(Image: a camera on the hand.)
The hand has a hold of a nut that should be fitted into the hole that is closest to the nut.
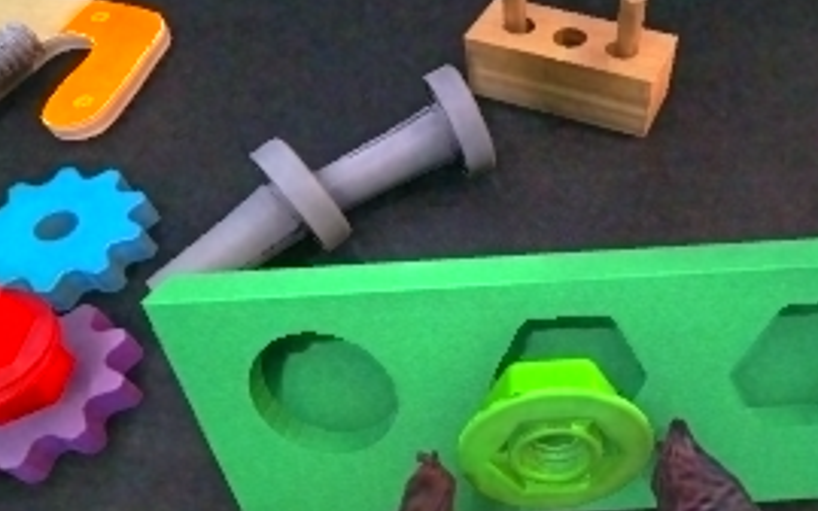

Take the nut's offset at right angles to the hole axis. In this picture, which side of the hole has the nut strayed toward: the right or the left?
It has strayed toward the left.
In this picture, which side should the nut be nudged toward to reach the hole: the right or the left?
It should be nudged toward the right.
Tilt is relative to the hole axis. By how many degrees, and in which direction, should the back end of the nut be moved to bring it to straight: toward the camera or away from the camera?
14°, toward the camera
